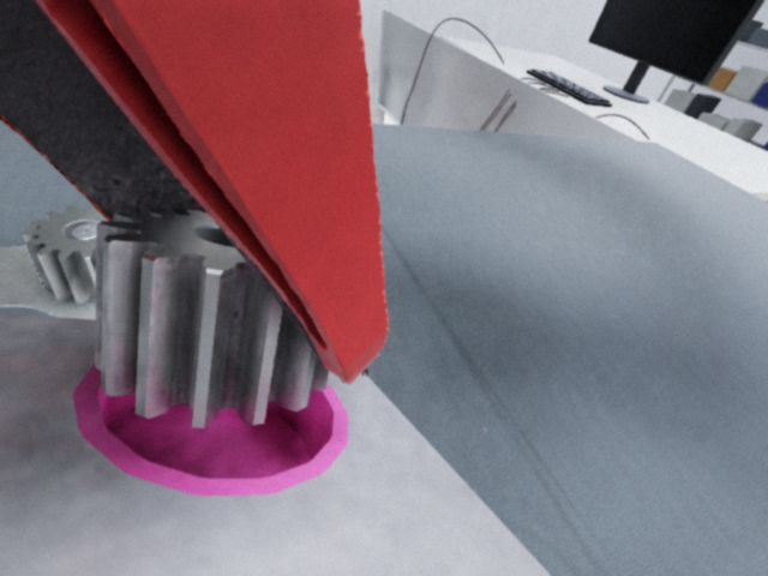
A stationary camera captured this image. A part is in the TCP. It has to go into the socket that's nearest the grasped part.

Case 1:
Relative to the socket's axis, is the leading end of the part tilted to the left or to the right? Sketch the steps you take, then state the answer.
Leading end at (225, 360)
20 mm back along its center line: (236, 266)
If it were straight, that would be at (251, 268)
The difference has a component of 15.7 px to the left
At about 5.63 px/mm, that's 15.7 / 5.63 = 2.8 mm
Its back end leans asin(2.8 / 20) = 8° that way, so its leading end points to the right
=> right
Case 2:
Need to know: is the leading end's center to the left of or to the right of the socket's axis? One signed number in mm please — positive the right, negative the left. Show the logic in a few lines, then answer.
Leading end at (225, 360), socket at (230, 396)
Gap along the axis ≈ 8.1 mm
Pushed straight in, it lands at (215, 395)
Its miss has a component of 14.8 px to the left
Scale that way ≈ 5.08 px/mm
Offset = 14.8 / 5.08 = 2.9 mm
=> -2.9
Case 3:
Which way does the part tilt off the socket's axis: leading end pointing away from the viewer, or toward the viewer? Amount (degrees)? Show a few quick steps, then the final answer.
If it were straight, the part would be seen about 61° from end-on
It's seen about 60° from end-on
Its back end leans 61 - 60 = 1° toward the viewer, so its leading end points away from the viewer
=> away, 1°
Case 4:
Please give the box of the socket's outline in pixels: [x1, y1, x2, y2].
[97, 342, 333, 478]
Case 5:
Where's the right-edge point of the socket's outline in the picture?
(334, 415)
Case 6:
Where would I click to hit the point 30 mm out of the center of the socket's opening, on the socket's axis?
(270, 263)
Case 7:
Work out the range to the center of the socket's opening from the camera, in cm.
9.2 cm
